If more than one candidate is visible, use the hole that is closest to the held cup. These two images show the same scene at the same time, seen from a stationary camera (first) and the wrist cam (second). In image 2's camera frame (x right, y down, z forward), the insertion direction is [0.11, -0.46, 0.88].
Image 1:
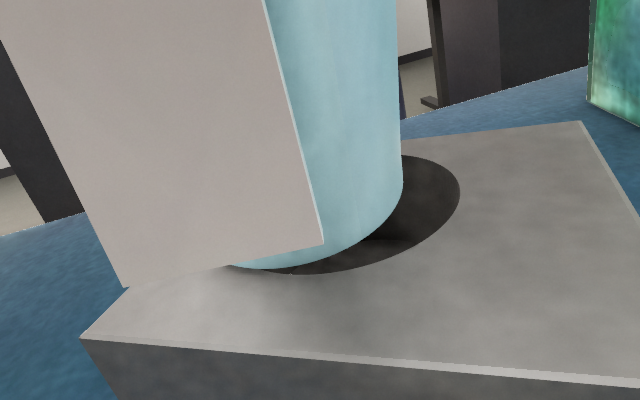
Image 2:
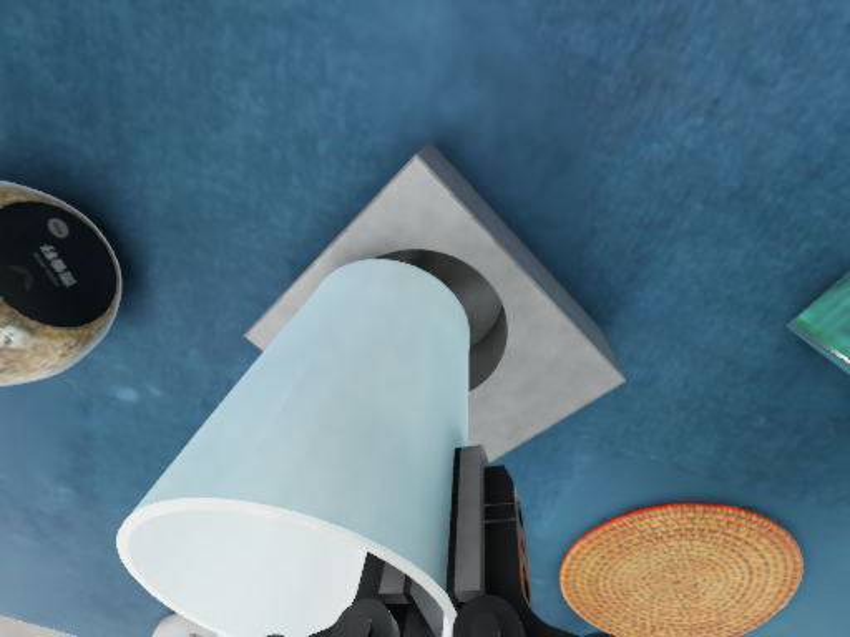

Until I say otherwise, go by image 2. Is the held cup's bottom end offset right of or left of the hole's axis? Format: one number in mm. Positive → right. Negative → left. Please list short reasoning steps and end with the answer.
Leading end at [388, 330], hole at [419, 332]
Gap along the axis ≈ 7.3 mm
Pushed straight in, it lands at [392, 322]
Its miss has a component of 29.2 px left
Scale that way ≈ 2.35 px/mm
Offset = 29.2 / 2.35 = 12.4 mm
Final answer: -12.4
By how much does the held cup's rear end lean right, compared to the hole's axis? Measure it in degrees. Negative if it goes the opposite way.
-1
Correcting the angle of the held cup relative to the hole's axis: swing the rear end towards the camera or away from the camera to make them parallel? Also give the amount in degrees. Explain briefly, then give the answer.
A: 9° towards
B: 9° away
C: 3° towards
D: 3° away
If it were straight, the held cup would be seen about 31° from end-on
It's seen about 40° from end-on
Its rear end leans 40 - 31 = 9° away from the camera, so its leading end points towards the camera
Final answer: A
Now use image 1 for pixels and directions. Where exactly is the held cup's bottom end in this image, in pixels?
[296, 192]
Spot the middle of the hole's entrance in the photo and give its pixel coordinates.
[339, 201]
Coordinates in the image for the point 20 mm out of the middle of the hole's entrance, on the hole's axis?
[325, 144]
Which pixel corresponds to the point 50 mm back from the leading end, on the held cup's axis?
[246, 28]
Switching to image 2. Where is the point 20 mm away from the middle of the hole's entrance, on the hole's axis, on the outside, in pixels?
[413, 357]
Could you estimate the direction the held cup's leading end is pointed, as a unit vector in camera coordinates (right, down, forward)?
[0.16, -0.58, 0.80]
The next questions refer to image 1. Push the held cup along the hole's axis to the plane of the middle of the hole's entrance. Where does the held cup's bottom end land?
[301, 212]
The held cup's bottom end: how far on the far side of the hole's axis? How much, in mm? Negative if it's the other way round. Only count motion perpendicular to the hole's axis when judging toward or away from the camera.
-0.2
